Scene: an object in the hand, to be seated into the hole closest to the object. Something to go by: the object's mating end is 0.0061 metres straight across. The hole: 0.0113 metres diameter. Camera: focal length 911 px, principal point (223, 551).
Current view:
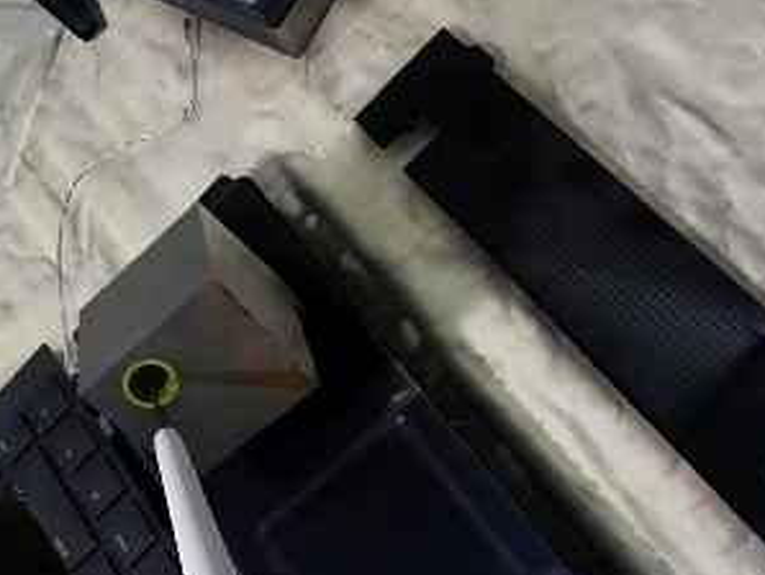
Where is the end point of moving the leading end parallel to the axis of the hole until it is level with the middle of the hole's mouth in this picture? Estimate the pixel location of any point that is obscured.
(148, 378)

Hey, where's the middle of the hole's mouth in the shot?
(150, 384)

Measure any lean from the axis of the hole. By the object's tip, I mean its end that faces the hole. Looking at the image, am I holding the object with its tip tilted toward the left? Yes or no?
Yes

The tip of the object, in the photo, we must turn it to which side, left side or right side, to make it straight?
right

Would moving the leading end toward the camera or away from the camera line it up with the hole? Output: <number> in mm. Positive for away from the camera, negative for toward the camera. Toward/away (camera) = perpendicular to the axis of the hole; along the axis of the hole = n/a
1.7

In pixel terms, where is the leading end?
(149, 381)

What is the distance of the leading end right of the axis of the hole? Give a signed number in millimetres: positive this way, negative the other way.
-0.3

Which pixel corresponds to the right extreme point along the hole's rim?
(173, 382)

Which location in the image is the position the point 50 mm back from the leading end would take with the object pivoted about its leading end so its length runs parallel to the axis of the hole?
(161, 516)

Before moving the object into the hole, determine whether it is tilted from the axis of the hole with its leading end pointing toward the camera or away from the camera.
Toward

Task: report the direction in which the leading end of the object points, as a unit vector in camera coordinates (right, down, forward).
[-0.25, -0.76, 0.59]

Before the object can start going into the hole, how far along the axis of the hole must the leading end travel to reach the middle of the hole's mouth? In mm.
1.6 mm
